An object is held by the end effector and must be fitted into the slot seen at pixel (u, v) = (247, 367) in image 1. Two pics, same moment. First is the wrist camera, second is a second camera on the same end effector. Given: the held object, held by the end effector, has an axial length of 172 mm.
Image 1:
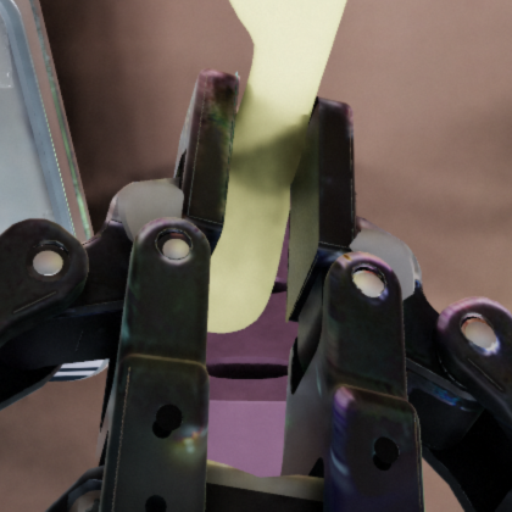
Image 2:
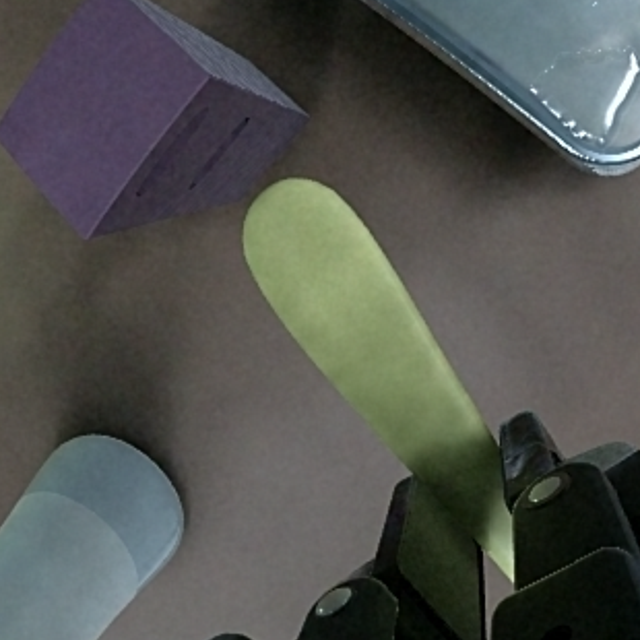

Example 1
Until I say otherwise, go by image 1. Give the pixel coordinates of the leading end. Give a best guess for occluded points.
(209, 328)

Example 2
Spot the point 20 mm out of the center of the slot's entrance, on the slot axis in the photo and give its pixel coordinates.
(247, 314)

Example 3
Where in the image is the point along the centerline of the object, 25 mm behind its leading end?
(228, 269)

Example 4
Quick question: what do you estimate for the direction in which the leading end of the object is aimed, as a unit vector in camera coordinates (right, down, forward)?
[-0.21, 0.75, 0.63]

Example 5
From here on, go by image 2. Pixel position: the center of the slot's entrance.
(171, 152)

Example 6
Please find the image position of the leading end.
(266, 189)

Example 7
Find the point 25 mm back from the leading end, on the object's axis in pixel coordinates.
(340, 301)

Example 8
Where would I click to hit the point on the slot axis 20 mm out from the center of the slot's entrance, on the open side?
(240, 218)

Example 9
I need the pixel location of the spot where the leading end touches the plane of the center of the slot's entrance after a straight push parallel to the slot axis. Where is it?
(189, 116)

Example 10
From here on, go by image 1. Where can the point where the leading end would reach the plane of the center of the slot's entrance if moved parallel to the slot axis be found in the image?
(212, 385)

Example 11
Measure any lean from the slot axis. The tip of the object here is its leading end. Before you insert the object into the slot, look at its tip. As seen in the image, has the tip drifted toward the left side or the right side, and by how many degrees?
The left side, 12 degrees

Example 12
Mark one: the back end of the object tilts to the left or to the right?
right

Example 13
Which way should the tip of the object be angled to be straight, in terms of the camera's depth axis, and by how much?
Toward the camera, 11°

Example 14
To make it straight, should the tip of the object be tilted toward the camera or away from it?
The tip should be tilted 11° toward the camera.

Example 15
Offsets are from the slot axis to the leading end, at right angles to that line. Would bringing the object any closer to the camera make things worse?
Yes

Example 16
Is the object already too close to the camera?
Yes

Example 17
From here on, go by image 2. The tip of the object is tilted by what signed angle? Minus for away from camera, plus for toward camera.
-6°

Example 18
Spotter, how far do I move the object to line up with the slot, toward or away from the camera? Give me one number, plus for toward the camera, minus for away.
-7.6 mm

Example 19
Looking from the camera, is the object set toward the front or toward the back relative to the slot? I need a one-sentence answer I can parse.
It is set toward the front.
